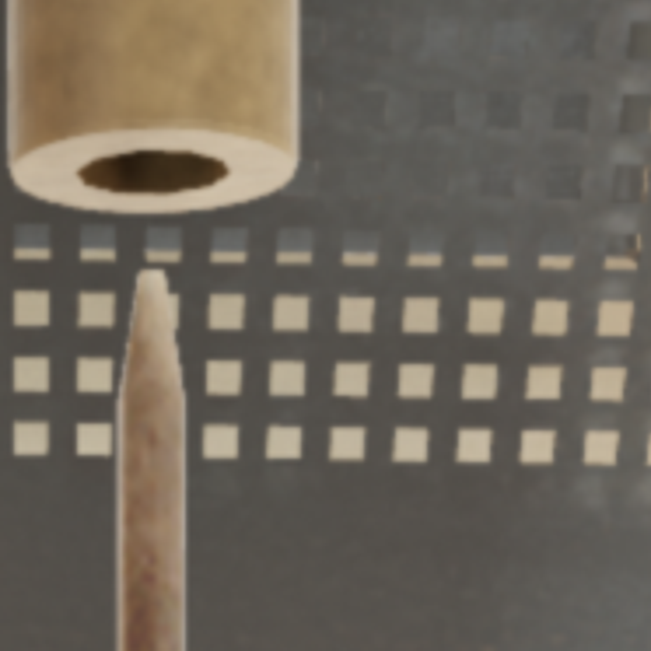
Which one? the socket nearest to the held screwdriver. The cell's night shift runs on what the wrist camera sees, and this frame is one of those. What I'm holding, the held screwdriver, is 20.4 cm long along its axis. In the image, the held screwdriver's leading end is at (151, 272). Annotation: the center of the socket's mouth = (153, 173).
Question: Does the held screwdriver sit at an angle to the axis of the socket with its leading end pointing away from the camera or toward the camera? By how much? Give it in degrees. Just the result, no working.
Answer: 0 degrees
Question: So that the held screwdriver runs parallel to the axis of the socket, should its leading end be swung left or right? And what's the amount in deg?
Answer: 1 degree left
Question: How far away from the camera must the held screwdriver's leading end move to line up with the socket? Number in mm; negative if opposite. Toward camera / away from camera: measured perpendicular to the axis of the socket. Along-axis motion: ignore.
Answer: +8
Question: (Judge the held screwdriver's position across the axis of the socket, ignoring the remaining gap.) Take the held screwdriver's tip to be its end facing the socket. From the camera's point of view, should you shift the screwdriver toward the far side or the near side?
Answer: The far side
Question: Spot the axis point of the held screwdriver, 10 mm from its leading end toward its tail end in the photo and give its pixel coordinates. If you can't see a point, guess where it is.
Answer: (150, 433)
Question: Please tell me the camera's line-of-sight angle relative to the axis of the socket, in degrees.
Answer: 74
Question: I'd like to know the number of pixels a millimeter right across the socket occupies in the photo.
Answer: 15.2
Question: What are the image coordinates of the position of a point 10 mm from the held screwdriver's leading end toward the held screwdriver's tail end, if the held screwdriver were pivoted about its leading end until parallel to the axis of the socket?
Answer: (152, 433)
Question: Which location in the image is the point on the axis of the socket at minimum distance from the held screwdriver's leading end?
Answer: (153, 304)
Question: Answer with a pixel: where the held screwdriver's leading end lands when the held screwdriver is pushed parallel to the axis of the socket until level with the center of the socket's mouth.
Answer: (151, 134)
